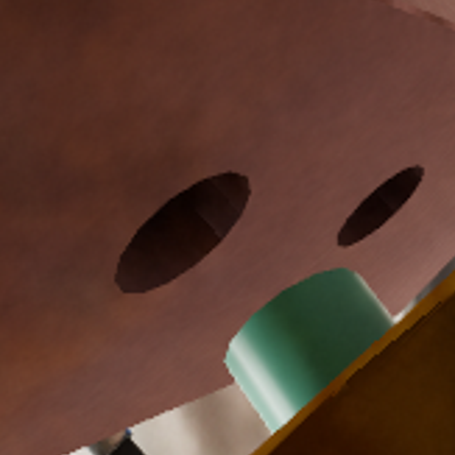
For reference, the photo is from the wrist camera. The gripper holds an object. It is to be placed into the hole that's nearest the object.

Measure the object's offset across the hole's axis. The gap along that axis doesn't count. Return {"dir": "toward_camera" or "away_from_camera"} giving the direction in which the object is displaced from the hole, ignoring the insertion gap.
{"dir": "toward_camera"}
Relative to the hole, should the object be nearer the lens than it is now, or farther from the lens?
Farther
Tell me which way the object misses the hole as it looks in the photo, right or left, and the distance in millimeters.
Right, 2.4 millimeters
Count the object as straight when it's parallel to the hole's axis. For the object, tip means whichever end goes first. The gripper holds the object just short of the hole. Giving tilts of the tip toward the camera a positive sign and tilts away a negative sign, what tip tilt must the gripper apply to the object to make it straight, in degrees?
+10°
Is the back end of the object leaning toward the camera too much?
Yes
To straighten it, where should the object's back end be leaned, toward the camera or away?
It should be leaned away from the camera.
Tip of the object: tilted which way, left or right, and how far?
5° to the right
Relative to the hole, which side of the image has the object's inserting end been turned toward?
Right
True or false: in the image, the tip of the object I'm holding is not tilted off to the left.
True
